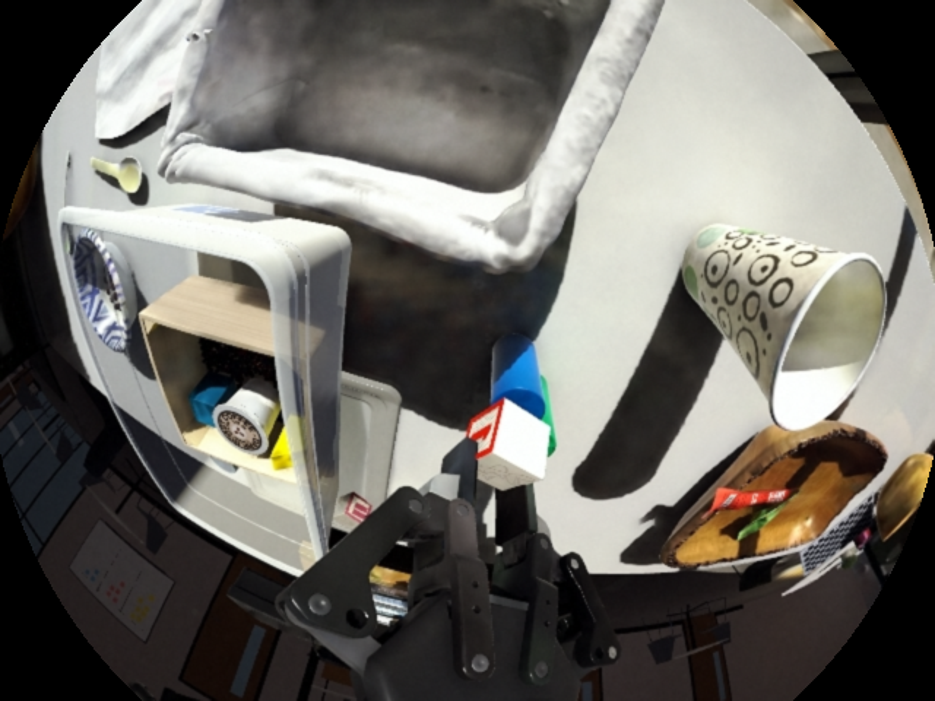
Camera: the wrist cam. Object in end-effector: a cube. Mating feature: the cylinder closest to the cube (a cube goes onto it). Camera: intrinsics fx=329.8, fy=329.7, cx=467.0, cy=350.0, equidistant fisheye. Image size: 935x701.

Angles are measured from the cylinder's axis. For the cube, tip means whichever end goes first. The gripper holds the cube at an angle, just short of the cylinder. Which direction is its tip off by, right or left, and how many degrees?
Right, 10 degrees
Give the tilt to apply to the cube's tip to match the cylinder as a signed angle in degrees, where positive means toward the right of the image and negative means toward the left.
-10°
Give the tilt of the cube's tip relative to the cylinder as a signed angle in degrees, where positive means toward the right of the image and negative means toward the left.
+10°
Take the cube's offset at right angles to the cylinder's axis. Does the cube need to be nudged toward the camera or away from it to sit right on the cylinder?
Toward it
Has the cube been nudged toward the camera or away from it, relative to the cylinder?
Away from it
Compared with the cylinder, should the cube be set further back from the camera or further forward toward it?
Further forward
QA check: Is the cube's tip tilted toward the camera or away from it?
The tip is tilted 12° toward the camera.
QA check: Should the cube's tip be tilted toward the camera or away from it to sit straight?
The tip should be tilted 12° away from the camera.
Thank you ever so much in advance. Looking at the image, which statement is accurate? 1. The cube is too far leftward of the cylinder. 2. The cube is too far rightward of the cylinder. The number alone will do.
1
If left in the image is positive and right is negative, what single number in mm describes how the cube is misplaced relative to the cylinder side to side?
+4.5 mm
